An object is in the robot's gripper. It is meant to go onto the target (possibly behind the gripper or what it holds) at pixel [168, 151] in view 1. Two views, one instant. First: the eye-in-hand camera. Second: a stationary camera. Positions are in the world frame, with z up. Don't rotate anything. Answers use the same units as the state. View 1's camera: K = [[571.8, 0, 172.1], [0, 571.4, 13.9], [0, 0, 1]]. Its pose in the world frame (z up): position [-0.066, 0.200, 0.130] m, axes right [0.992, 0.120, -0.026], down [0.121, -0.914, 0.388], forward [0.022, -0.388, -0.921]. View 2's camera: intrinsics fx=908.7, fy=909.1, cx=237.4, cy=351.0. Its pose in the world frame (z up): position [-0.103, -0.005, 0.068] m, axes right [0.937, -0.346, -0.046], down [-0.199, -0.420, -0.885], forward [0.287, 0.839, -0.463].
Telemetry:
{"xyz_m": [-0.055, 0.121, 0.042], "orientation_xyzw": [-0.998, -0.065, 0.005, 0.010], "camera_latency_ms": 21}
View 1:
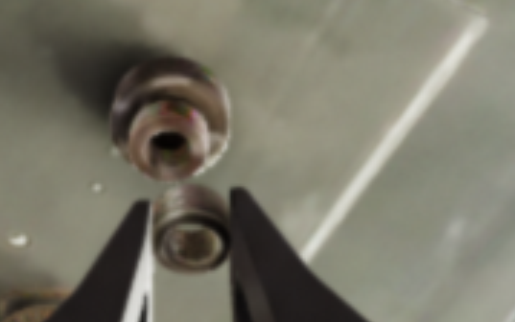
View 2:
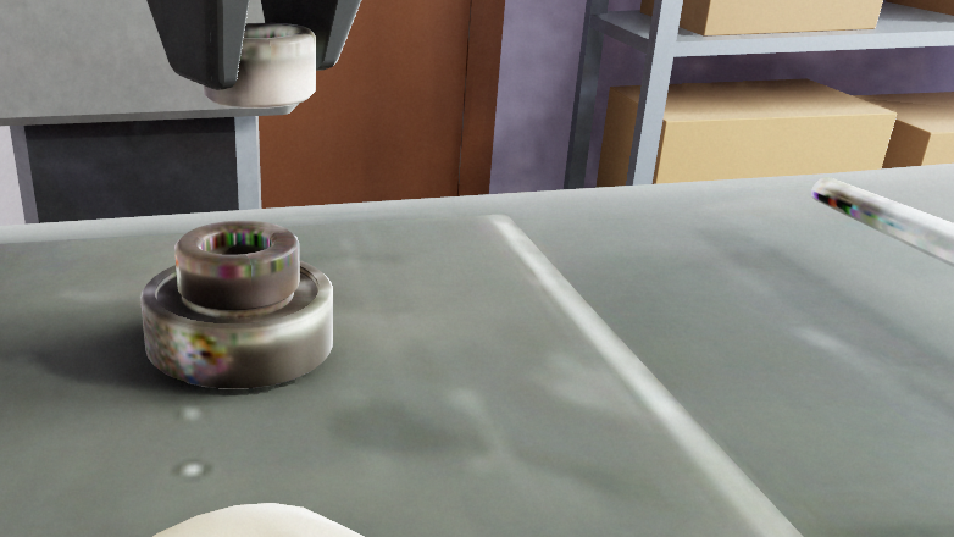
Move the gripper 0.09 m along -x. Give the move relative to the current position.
[-0.090, 0.000, 0.000]
